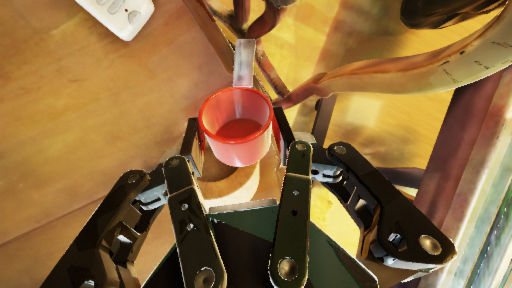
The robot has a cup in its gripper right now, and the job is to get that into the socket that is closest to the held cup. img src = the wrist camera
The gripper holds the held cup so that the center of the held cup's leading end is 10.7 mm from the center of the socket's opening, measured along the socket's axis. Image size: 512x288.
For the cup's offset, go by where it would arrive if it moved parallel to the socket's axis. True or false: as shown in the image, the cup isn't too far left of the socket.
True

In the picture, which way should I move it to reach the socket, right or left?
left

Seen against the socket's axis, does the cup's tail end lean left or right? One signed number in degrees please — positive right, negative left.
-1

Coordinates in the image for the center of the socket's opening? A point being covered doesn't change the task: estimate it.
(213, 155)

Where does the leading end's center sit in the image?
(241, 140)

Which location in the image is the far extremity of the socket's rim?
(209, 133)

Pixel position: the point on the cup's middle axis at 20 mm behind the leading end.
(238, 125)

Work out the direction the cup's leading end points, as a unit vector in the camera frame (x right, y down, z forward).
[0.04, 0.56, 0.83]

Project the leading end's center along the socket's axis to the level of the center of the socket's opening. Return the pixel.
(242, 147)

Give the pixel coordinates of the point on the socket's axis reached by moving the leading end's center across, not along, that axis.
(211, 148)
